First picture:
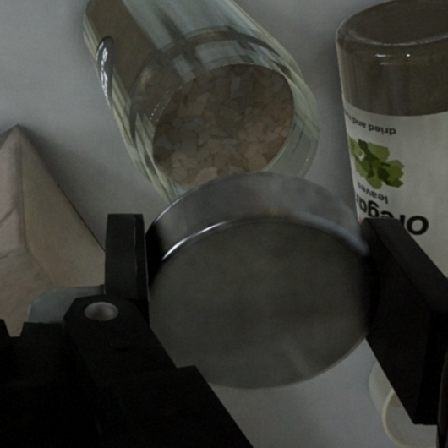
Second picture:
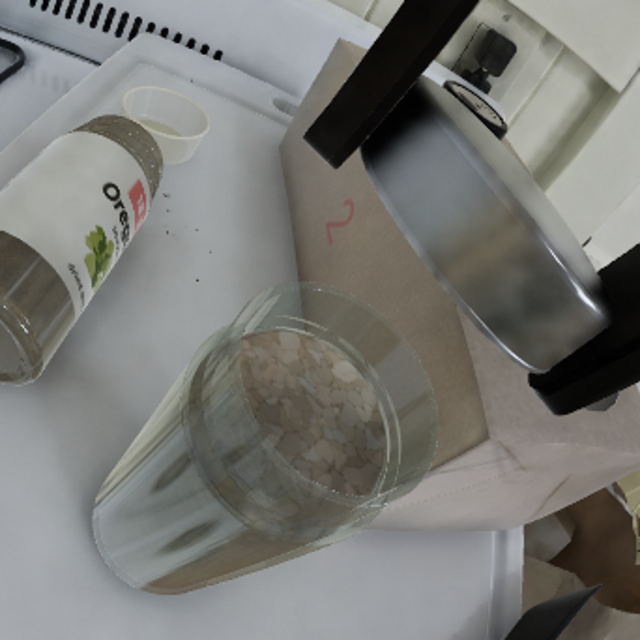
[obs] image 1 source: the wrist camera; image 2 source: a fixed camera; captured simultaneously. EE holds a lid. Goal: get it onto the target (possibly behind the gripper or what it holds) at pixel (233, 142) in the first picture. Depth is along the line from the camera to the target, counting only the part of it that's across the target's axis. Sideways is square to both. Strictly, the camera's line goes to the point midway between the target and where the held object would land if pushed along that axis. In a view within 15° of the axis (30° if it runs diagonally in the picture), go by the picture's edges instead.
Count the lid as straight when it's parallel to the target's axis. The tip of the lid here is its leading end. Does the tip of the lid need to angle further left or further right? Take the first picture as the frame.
Further left
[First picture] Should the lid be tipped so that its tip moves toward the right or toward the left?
Its tip should move toward the left.
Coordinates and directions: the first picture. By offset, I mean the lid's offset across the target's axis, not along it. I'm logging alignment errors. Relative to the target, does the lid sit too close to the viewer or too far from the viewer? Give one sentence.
It sits too far from the viewer.
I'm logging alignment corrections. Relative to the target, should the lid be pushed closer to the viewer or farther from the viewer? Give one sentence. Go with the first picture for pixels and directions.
It should be pushed closer to the viewer.
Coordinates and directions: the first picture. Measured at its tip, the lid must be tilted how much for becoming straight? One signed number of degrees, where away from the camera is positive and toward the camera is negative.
+3°
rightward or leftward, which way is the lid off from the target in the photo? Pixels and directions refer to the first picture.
leftward
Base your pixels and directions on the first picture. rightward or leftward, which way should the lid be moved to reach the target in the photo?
rightward
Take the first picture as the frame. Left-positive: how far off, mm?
10.0 mm
